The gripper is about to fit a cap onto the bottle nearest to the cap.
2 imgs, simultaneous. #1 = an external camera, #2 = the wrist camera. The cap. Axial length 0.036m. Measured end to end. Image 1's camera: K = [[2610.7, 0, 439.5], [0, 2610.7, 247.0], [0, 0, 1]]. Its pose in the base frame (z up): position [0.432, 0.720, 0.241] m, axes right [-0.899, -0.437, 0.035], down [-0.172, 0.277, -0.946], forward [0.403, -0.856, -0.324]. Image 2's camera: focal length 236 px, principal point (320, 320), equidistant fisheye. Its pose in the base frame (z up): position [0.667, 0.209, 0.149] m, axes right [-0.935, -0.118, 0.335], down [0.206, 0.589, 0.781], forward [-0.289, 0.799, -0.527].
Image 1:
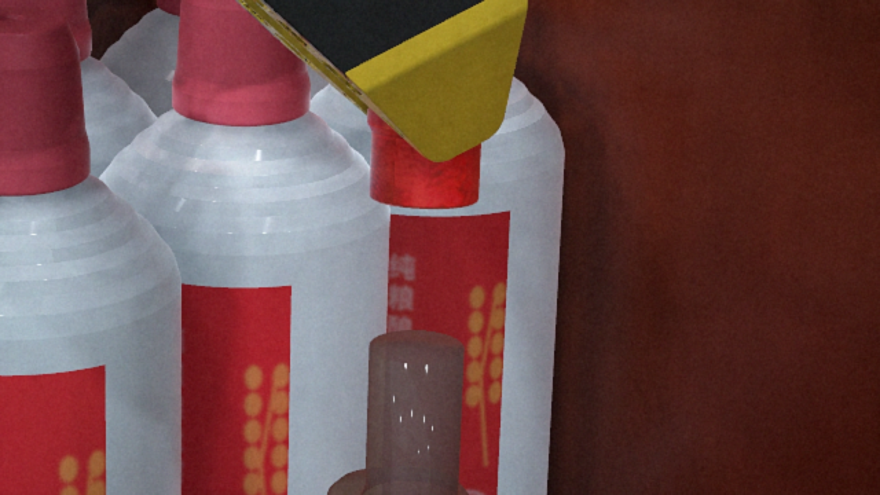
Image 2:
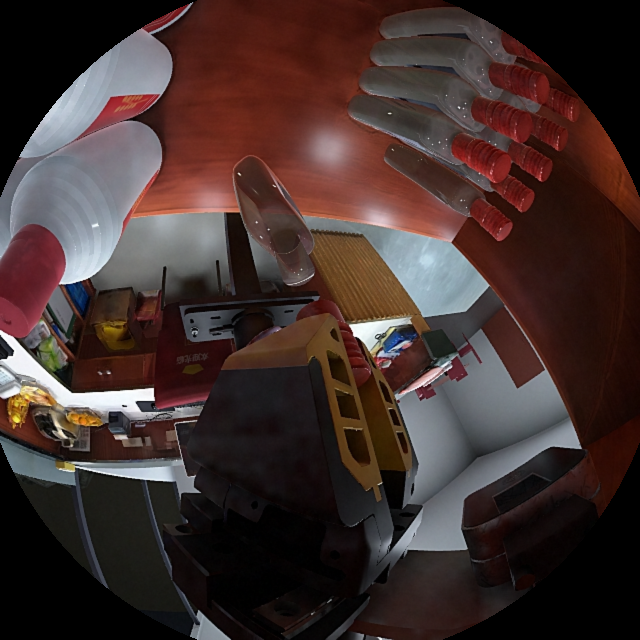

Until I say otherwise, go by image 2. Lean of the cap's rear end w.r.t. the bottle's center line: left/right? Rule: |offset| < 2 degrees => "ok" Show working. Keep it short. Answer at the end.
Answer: Leading end at (317, 315)
10 mm back along its center line: (323, 331)
If it were straight, that would be at (324, 333)
The difference has a component of 0.2 px left
At about 2.26 px/mm, that's 0.2 / 2.26 = 0.1 mm
Its rear end leans asin(0.1 / 10) = 1° that way, so its leading end points right
Final answer: ok

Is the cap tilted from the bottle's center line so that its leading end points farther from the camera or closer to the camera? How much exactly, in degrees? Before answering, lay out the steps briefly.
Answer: If it were straight, the cap would be seen about 57° from end-on
It's seen about 49° from end-on
Its rear end leans 57 - 49 = 8° closer to the camera, so its leading end points farther from the camera
Final answer: Farther, 8 degrees

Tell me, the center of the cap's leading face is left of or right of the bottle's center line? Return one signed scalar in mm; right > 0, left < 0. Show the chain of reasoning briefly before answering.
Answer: Leading end at (317, 315), bottle at (298, 274)
Gap along the axis ≈ 29.6 mm
Pushed straight on, it lands at (299, 273)
Its miss has a component of 0.6 px right
Scale that way ≈ 1.85 px/mm
Offset = 0.6 / 1.85 = 0.3 mm
Final answer: 0.3
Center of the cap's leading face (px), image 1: (423, 200)
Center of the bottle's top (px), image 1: (416, 346)
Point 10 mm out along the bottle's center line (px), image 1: (418, 298)
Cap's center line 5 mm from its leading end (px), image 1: (424, 174)
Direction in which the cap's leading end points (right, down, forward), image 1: [-0.04, 0.98, 0.19]
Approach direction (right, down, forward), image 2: [-0.34, -0.78, 0.53]
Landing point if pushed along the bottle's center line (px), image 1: (418, 346)

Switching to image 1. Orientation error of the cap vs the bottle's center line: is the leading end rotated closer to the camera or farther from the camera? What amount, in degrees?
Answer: Closer, 8 degrees

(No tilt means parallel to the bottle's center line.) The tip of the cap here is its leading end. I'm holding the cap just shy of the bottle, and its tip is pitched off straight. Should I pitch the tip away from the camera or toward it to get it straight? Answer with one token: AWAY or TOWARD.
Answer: AWAY
